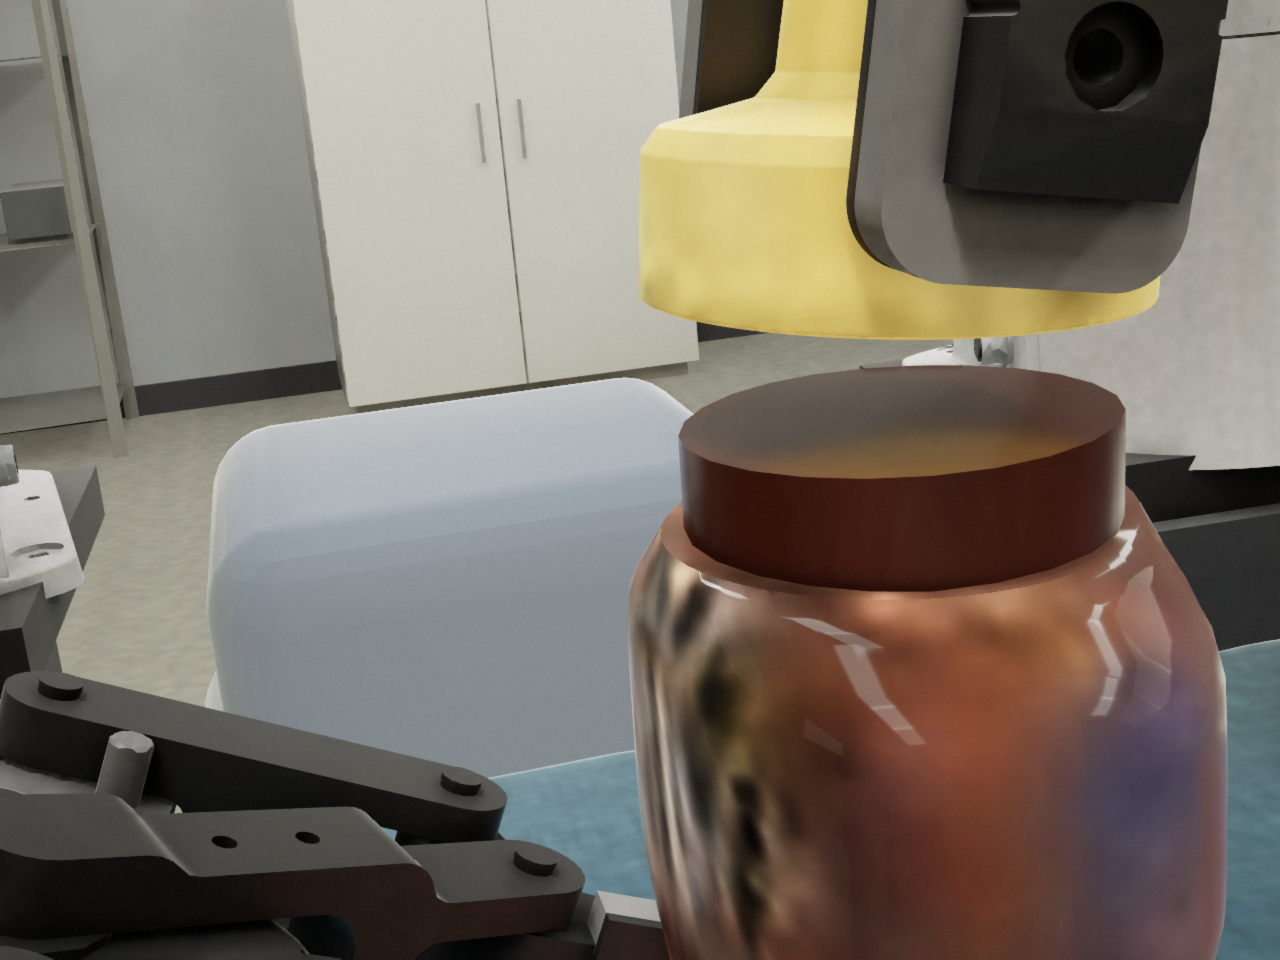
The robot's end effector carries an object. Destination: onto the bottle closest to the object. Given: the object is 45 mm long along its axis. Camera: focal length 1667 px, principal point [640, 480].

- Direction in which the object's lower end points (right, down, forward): [0.04, 0.96, 0.27]
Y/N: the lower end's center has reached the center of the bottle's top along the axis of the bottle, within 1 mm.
No
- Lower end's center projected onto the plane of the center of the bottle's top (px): [897, 411]
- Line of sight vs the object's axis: 80°
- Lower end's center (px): [892, 298]
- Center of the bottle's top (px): [895, 412]
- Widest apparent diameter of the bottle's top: 443 px
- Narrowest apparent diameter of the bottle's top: 105 px
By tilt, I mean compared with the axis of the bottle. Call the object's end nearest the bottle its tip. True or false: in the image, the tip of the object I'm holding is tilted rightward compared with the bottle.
False
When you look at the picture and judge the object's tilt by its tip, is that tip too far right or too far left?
The tip is too far left.
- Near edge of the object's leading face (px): [895, 348]
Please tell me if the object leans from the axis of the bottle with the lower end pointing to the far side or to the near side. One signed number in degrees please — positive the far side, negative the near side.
0
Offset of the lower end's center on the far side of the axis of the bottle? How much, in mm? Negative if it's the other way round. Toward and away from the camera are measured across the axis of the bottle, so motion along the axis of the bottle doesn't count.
0
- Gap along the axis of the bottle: 10 mm
